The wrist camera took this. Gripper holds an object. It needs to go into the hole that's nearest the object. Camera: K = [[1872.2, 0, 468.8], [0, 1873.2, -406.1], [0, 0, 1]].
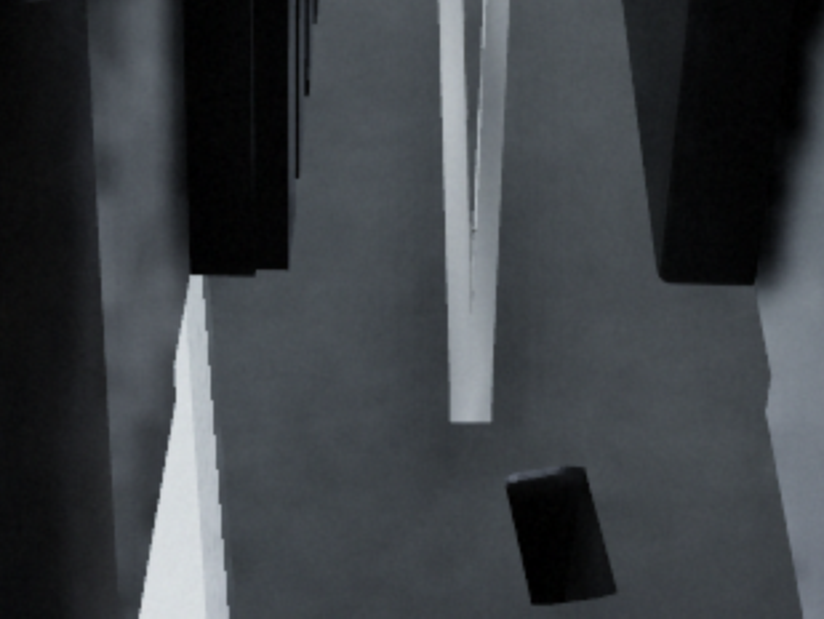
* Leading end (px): (470, 393)
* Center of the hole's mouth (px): (558, 532)
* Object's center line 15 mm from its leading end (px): (472, 176)
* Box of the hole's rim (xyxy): [502, 463, 618, 607]
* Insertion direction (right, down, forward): [-0.06, 0.87, 0.50]
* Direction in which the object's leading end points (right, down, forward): [-0.01, 0.99, 0.17]
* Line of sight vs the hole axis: 34 degrees
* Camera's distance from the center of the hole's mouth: 13.0 cm
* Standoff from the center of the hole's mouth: 3 mm
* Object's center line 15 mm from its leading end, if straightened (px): (486, 231)
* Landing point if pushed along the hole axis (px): (467, 426)

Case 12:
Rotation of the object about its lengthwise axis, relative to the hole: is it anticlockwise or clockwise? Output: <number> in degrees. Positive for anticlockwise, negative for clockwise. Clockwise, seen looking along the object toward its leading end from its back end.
-12

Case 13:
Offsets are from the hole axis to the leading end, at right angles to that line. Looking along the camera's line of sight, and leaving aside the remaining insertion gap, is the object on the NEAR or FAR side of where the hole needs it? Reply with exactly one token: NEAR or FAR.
FAR

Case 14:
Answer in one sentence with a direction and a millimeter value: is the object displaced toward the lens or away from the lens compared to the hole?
It is displaced 6 mm away from the lens.

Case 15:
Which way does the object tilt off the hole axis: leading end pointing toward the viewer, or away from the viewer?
Toward

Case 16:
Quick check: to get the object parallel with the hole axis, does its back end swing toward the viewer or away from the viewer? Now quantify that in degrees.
19 degrees toward

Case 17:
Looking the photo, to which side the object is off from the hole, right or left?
Left

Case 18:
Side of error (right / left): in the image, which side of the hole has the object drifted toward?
Left

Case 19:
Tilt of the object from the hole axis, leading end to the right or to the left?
Right
